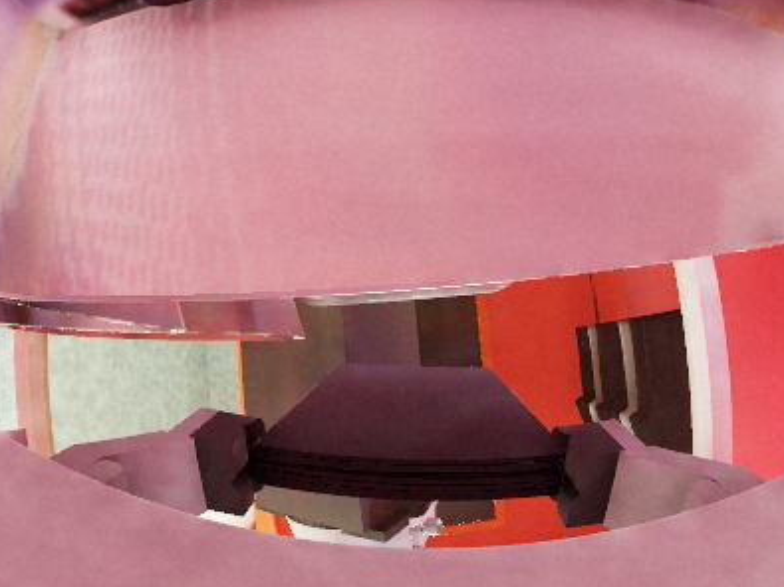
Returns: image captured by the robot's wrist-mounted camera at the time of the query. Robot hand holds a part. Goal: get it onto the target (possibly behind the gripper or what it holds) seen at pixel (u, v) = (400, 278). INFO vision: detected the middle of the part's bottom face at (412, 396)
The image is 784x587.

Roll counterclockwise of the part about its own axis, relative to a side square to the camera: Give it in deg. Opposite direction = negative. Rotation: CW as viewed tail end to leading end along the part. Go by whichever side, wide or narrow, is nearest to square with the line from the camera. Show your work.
Across its leading end, its midline runs from (304, 389) to (522, 396)
Square to the camera, that would run from (303, 389) to (521, 395)
So it's rolled about 1° counterclockwise
Answer: 1
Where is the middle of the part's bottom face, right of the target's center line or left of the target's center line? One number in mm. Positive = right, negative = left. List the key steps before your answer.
Leading end at (412, 396), target at (400, 278)
Gap along the axis ≈ 37.9 mm
Pushed straight on, it lands at (402, 274)
Its miss has a component of 2.0 px right
Scale that way ≈ 3.13 px/mm
Offset = 2.0 / 3.13 = 0.6 mm
Answer: 0.6
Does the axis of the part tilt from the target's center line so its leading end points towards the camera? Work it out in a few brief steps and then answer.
If it were straight, the part would be seen about 97° from end-on
It's seen about 105° from end-on
Its tail end leans 105 - 97 = 8° away from the camera, so its leading end points towards the camera
Answer: yes
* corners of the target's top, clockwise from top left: (130, 230), (652, 188), (502, 291), (310, 307)
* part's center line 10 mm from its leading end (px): (411, 426)
